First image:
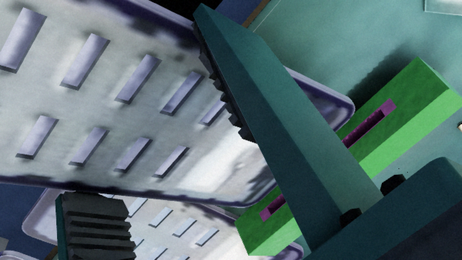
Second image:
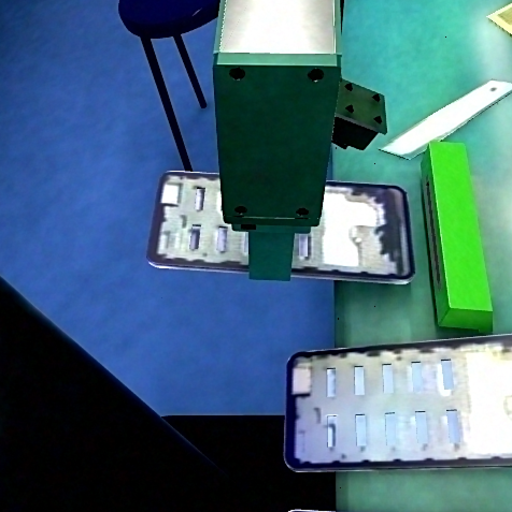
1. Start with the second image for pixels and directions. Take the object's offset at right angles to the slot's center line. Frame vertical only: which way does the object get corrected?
Toward the top
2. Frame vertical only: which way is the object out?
Toward the bottom
